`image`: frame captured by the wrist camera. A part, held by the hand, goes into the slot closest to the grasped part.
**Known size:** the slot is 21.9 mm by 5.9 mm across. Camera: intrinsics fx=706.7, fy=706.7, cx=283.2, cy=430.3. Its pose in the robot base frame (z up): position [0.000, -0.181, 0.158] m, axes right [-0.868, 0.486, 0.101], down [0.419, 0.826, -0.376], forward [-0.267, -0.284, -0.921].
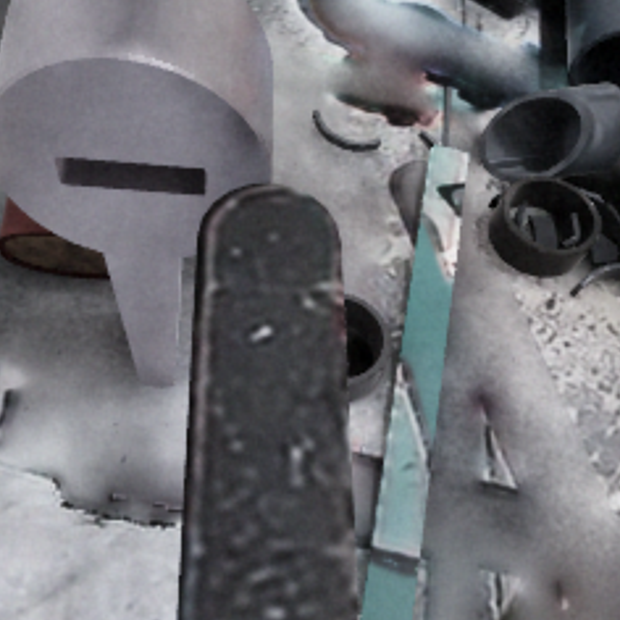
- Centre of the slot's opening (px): (132, 176)
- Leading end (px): (269, 190)
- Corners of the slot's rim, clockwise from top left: (53, 156), (206, 168), (206, 196), (60, 184)
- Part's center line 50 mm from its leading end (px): (268, 525)
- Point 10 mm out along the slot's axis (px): (126, 231)
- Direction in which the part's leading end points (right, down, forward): [-0.01, -0.92, 0.40]
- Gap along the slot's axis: 3.9 mm
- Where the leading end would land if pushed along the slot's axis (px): (269, 169)
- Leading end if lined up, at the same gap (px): (130, 197)
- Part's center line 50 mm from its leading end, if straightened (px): (265, 528)
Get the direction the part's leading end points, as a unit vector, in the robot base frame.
[-0.49, -0.87, -0.03]
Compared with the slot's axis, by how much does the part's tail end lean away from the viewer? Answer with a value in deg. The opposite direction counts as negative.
-2
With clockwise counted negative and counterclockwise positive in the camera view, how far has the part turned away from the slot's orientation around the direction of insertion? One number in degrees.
+3°
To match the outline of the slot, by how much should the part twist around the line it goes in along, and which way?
Clockwise, 3°.
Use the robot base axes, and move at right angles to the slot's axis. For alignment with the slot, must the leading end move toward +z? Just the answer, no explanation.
No
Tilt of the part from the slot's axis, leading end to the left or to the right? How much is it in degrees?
0°
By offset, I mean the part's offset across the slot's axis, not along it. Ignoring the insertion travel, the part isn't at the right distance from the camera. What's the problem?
It's too close to the camera.
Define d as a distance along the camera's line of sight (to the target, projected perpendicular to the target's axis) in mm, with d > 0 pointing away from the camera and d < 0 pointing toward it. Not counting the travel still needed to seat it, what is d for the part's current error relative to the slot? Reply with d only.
-4.7
